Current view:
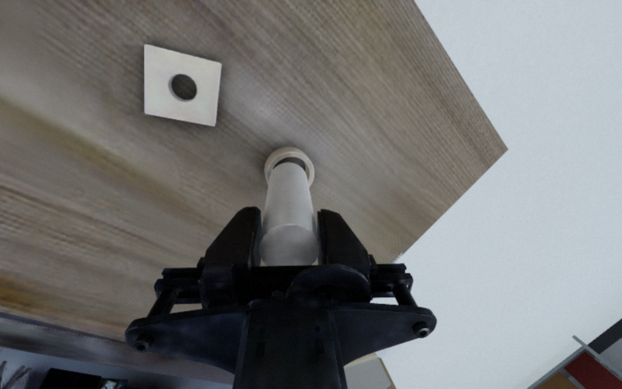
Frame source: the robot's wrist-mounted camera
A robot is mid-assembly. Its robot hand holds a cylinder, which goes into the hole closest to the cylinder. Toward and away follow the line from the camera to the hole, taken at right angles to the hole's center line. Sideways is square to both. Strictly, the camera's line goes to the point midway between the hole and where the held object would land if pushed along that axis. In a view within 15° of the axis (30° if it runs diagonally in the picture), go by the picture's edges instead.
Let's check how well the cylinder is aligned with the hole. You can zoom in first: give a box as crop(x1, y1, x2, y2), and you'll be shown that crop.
crop(250, 130, 400, 280)
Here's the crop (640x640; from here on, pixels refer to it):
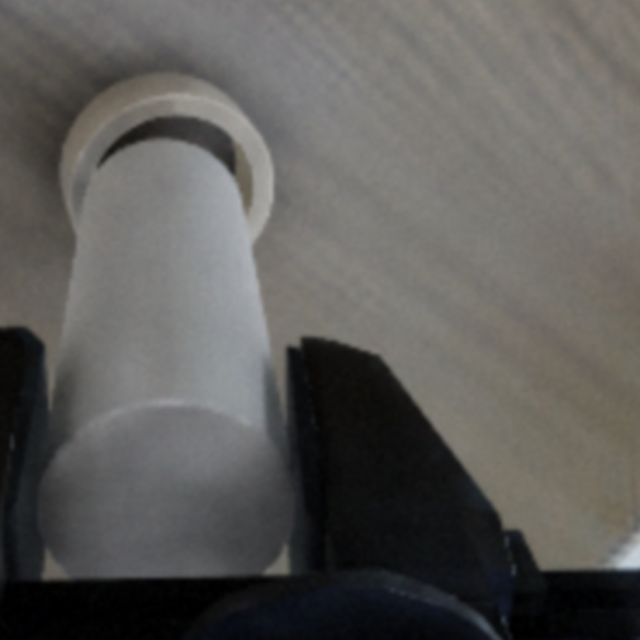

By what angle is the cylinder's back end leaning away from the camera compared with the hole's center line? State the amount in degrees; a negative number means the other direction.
-5

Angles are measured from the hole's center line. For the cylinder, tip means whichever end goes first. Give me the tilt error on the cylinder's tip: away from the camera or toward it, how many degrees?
Away from the camera, 5°

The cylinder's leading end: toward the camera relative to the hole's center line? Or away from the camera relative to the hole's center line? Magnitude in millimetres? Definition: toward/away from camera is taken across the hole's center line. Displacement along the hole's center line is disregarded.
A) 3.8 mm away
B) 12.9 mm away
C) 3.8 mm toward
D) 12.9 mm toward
C

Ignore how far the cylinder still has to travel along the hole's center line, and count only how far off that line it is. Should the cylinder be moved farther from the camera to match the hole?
Yes

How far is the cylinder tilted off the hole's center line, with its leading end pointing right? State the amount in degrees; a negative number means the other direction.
9

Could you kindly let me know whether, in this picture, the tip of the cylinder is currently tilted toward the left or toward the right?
The tip is tilted toward the right.
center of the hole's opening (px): (174, 195)
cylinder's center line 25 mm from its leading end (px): (163, 271)
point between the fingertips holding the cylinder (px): (166, 412)
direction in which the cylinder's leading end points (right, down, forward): [-0.08, -0.42, 0.90]
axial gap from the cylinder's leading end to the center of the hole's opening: 13.5 mm
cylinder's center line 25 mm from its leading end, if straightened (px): (190, 272)
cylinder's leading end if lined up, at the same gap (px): (187, 222)
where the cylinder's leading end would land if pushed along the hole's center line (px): (150, 187)
